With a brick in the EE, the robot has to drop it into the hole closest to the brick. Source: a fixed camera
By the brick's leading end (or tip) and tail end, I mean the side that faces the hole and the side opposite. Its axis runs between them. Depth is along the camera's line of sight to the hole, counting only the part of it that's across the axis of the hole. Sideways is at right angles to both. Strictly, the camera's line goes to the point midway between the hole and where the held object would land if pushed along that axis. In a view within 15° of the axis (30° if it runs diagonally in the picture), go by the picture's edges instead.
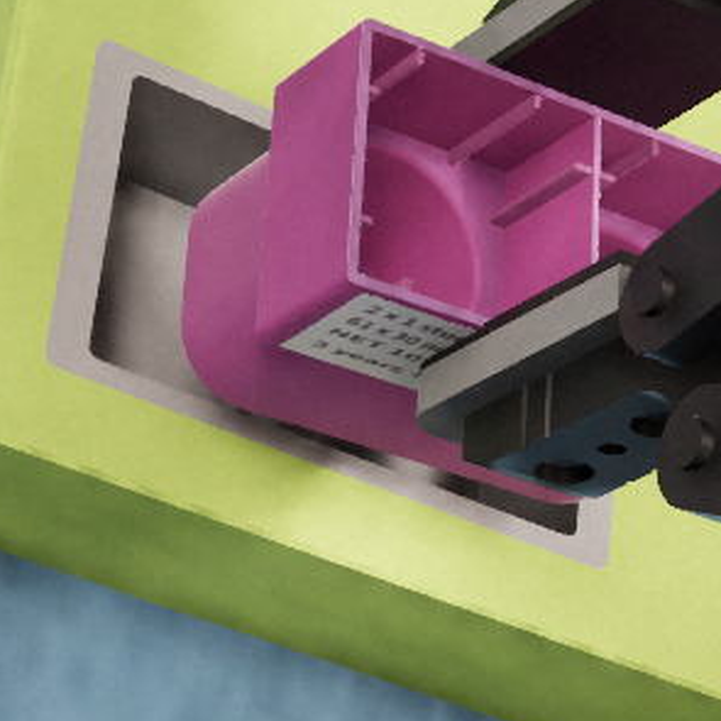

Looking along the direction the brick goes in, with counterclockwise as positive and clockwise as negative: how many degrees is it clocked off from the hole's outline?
4°

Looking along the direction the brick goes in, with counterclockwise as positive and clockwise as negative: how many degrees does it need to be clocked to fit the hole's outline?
-4°

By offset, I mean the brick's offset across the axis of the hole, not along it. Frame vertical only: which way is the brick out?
Toward the bottom

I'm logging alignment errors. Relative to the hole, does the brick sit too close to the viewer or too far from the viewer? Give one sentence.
It sits too close to the viewer.
